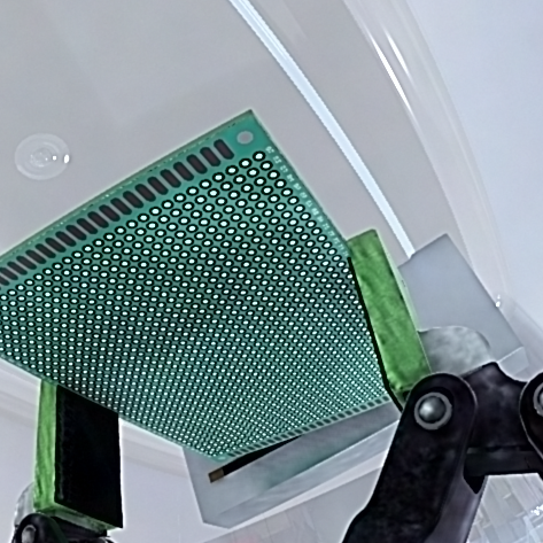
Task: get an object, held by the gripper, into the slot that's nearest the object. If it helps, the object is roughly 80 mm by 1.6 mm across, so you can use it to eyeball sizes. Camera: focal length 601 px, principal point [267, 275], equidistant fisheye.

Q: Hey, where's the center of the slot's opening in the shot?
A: [319, 420]

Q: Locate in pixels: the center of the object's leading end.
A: [323, 424]

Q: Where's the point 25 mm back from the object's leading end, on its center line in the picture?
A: [290, 401]

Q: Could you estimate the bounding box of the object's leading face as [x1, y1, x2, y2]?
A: [219, 377, 439, 463]

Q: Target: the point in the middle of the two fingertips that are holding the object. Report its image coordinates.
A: [208, 301]

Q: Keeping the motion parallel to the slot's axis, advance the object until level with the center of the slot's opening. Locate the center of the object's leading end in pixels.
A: [335, 432]

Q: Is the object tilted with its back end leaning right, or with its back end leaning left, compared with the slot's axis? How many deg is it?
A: Right, 1°

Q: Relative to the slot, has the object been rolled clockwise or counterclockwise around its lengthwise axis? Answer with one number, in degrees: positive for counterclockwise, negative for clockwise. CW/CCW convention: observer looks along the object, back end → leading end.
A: -9

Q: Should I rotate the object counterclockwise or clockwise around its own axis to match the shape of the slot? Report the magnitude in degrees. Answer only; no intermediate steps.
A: Counterclockwise, 9°

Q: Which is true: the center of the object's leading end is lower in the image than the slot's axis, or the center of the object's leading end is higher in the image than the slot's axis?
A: Lower

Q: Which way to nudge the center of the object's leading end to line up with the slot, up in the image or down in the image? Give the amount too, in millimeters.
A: Up, 5.3 mm
